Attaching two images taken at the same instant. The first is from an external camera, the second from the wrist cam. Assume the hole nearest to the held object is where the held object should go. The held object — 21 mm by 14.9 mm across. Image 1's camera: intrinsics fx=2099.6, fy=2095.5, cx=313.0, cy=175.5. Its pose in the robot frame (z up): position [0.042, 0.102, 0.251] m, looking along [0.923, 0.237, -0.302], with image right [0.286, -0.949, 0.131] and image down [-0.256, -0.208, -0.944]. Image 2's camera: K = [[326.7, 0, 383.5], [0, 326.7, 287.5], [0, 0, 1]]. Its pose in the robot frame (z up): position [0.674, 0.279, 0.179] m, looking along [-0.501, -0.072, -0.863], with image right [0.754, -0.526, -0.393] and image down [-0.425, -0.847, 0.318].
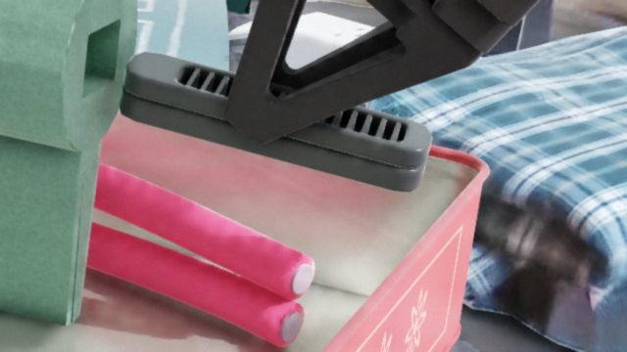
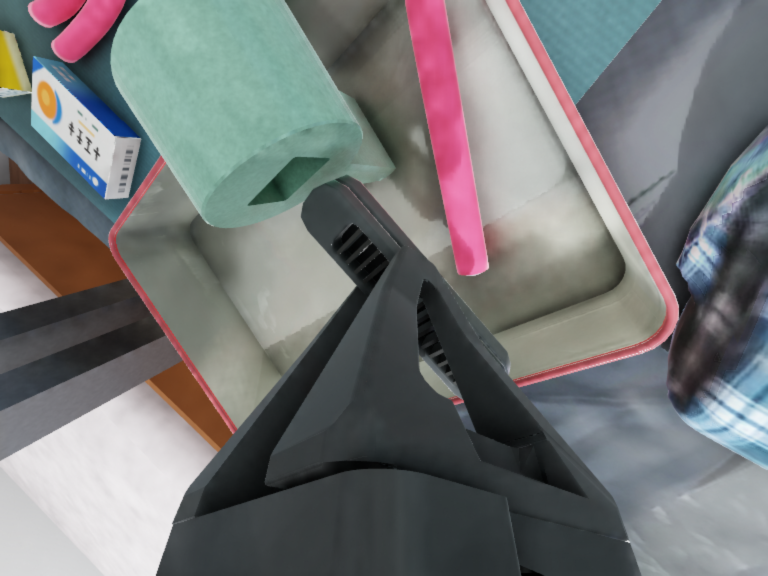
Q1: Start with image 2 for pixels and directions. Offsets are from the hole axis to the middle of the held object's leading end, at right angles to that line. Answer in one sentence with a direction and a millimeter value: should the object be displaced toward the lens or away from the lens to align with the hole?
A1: It should be displaced 3.4 mm toward the lens.
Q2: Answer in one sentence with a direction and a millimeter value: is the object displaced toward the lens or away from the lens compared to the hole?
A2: It is displaced 3.4 mm away from the lens.
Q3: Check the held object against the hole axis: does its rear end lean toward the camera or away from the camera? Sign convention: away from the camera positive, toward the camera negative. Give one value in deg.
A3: 0
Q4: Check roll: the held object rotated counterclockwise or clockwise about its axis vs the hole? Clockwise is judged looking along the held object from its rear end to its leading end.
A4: counterclockwise
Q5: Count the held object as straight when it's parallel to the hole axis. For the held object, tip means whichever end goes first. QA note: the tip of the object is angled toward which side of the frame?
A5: Left
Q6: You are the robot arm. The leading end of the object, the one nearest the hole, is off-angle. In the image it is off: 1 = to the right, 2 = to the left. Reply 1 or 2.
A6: 2
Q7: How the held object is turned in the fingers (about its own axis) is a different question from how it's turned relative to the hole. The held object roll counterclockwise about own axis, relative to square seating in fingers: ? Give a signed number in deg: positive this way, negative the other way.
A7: 4
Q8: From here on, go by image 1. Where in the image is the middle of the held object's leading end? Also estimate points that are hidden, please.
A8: [125, 80]
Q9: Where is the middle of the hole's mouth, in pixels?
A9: [101, 58]
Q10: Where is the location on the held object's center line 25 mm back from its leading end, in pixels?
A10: [205, 102]
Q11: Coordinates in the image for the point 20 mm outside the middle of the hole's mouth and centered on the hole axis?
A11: [164, 71]
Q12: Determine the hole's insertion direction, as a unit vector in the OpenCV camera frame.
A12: [-0.95, -0.21, 0.24]
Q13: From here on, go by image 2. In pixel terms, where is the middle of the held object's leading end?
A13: [319, 190]
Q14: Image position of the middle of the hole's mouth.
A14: [289, 181]
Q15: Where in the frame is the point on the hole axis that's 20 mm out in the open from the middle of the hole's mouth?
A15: [322, 233]
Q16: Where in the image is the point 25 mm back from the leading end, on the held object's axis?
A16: [368, 245]
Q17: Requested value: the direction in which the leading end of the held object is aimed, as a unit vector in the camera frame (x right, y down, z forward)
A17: [-0.66, -0.75, -0.09]
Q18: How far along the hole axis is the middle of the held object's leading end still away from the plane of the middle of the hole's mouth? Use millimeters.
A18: 6.6 mm
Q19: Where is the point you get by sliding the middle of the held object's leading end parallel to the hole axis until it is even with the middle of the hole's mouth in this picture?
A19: [309, 173]
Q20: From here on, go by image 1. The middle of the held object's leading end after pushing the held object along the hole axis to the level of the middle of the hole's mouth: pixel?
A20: [104, 76]
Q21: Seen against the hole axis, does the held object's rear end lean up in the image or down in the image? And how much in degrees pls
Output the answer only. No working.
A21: 3° down
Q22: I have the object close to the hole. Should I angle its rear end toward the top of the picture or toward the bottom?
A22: Top
